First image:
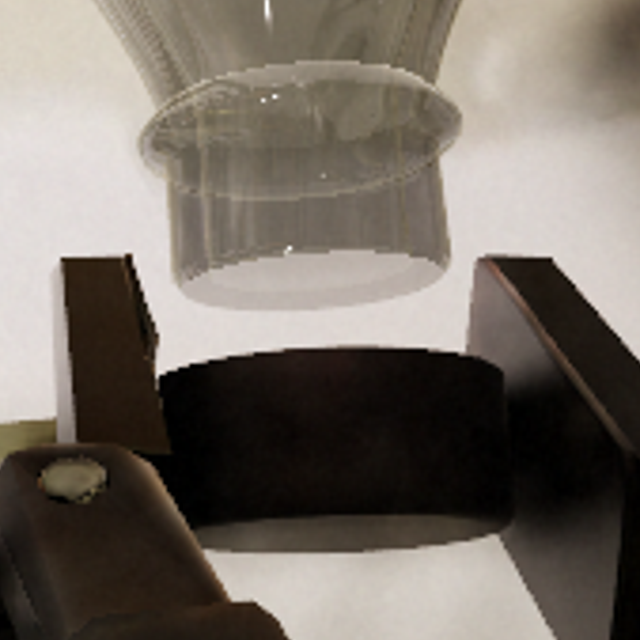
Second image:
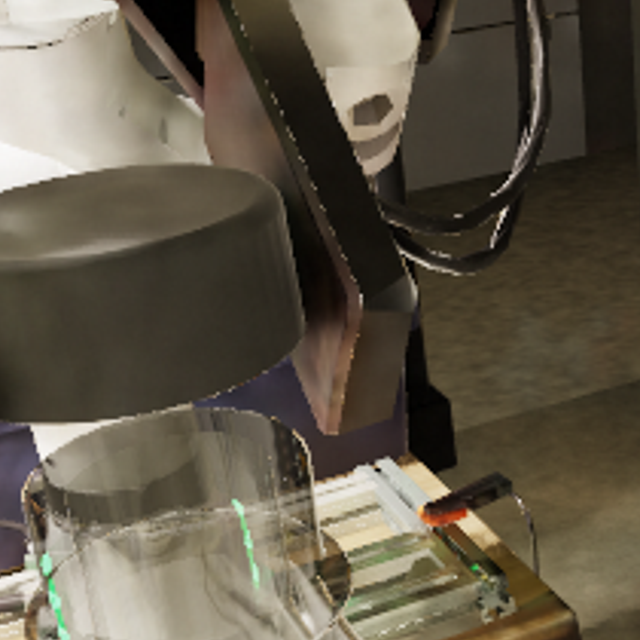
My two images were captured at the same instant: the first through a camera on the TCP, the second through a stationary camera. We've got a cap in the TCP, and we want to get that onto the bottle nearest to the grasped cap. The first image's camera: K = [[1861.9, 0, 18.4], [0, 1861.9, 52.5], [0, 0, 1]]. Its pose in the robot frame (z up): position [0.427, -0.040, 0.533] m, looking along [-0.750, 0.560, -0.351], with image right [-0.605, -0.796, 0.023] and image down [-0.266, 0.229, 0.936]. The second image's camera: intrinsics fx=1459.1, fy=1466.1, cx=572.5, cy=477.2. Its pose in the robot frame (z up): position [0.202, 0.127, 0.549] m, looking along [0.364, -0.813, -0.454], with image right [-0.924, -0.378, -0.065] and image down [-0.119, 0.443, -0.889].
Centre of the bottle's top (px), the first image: (310, 285)
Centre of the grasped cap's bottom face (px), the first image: (321, 382)
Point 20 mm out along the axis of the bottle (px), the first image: (328, 516)
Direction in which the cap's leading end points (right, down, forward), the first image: [-0.01, -0.93, 0.36]
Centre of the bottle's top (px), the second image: (163, 460)
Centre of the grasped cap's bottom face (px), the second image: (130, 352)
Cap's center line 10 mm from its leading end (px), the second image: (105, 240)
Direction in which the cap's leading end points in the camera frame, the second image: [0.08, 0.89, 0.45]
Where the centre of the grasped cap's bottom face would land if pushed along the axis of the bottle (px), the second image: (151, 448)
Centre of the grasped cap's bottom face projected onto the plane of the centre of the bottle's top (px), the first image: (313, 276)
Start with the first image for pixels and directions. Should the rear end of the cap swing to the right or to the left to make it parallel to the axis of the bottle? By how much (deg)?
0°
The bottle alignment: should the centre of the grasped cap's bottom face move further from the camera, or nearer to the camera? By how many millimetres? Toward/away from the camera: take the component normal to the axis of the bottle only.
Further, 3.1 mm
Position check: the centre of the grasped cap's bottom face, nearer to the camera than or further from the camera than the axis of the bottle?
Nearer
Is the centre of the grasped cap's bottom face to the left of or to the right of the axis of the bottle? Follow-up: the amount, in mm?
Right, 0.4 mm
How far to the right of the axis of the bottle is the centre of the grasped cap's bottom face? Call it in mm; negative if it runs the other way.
0.4
